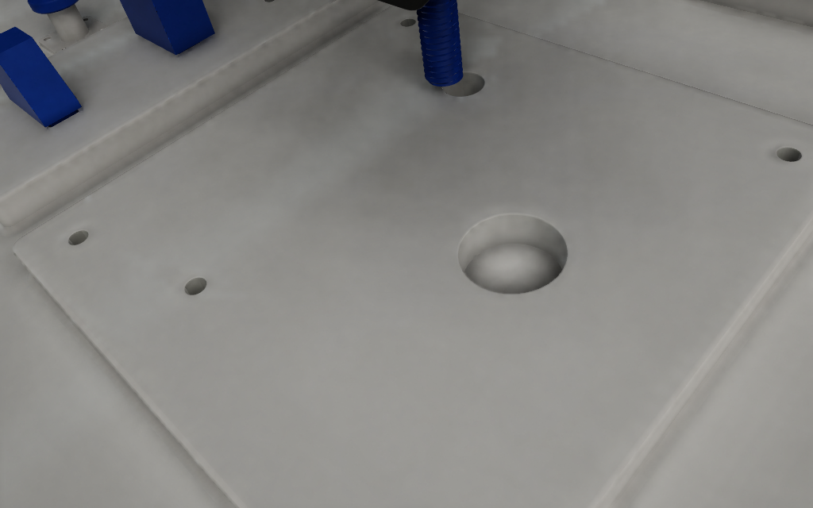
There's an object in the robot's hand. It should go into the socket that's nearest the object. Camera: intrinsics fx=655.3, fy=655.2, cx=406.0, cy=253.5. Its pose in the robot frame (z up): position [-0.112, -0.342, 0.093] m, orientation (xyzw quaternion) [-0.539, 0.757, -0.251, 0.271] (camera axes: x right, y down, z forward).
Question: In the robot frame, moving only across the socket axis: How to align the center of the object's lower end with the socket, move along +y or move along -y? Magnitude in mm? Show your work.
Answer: Move right ≈ 3.9 mm, along [-0.27, -0.96, 0.00]
Move to the far side ≈ -0.1 mm, along [0.96, -0.27, 0.00]
y: 3.9 × -0.96 + -0.1 × -0.27 = -3.7 mm
=> -y, 3.7 mm
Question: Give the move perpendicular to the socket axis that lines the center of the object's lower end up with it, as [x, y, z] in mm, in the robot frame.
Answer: [-1.1, -3.7, 0.0]
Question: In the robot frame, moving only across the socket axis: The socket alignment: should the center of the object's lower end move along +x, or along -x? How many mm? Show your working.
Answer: Move right ≈ 3.9 mm, along [-0.27, -0.96, 0.00]
Move to the far side ≈ -0.1 mm, along [0.96, -0.27, 0.00]
x: 3.9 × -0.27 + -0.1 × 0.96 = -1.1 mm
=> -x, 1.1 mm
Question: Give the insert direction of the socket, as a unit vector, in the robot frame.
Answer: [0.00, 0.00, -1.00]
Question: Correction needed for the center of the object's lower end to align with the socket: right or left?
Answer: right
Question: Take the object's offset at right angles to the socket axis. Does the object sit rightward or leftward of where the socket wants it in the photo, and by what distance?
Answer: Leftward, 3.9 mm
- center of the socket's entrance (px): (463, 83)
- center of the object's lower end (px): (444, 76)
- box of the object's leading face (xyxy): [425, 65, 463, 87]
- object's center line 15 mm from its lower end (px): (436, 9)
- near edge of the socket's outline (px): (464, 95)
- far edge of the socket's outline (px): (461, 72)
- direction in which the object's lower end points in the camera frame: [0.13, 0.68, 0.72]
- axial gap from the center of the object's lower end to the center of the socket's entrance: 2.3 mm
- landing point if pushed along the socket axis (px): (445, 85)
